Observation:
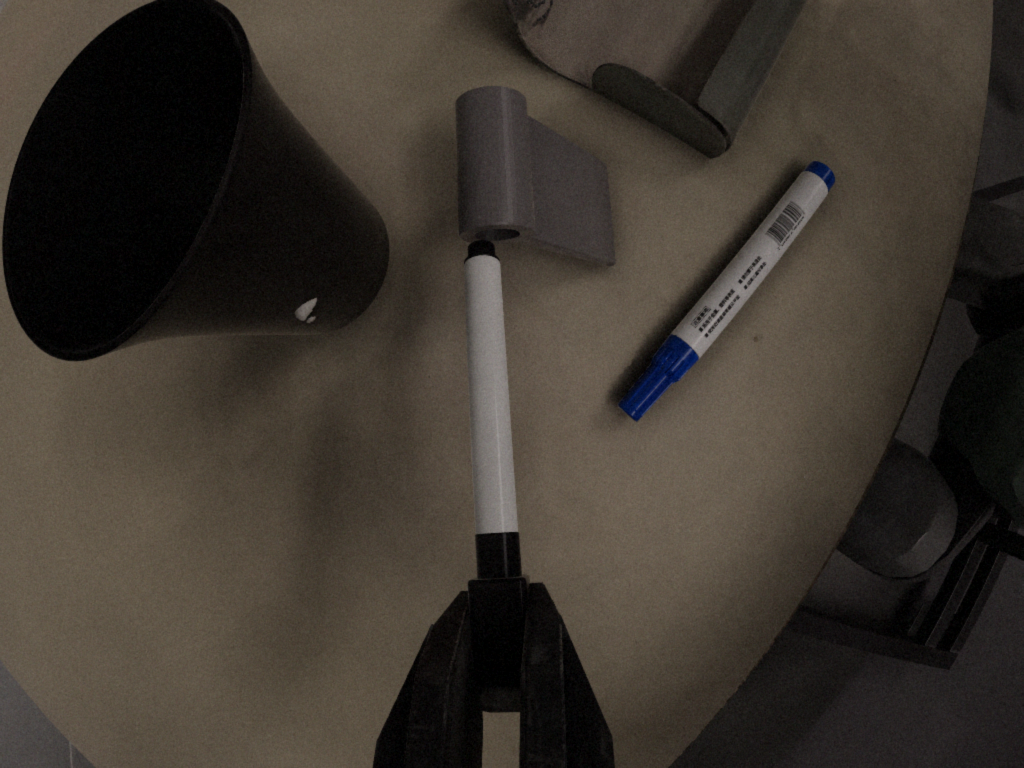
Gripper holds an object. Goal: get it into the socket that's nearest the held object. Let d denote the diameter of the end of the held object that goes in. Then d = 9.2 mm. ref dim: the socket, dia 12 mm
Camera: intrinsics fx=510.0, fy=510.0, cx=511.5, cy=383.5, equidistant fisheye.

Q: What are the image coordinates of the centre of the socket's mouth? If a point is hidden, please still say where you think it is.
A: (497, 234)
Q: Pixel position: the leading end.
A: (481, 247)
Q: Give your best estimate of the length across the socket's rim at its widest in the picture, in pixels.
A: 46
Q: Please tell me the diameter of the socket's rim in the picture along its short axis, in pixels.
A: 12
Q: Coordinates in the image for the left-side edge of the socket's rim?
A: (474, 236)
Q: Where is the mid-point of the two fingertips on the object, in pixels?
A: (502, 588)
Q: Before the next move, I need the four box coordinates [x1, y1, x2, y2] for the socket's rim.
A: [474, 228, 520, 240]
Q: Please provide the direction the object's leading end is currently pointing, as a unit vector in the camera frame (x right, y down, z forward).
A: [-0.07, -0.95, 0.31]
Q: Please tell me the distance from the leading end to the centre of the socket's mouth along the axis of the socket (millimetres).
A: 3.4
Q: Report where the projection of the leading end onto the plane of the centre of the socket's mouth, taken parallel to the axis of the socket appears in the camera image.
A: (480, 234)
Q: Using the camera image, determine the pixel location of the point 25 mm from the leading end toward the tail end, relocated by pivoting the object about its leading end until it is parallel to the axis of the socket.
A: (485, 342)
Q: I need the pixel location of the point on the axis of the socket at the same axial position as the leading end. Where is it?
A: (497, 247)
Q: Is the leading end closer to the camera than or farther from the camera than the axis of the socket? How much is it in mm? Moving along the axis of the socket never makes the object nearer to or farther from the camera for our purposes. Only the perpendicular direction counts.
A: 1.1 mm closer
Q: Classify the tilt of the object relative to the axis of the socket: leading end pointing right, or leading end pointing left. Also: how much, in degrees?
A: 0.3 degrees left
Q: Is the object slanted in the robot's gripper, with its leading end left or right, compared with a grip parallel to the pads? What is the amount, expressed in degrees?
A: 0.2 degrees left
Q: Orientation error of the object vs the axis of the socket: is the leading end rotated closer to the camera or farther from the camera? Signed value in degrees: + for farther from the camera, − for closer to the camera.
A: 19.6
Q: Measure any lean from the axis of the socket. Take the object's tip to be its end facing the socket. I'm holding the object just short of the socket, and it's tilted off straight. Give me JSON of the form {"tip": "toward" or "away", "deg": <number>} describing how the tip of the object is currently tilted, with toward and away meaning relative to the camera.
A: {"tip": "away", "deg": 19.6}
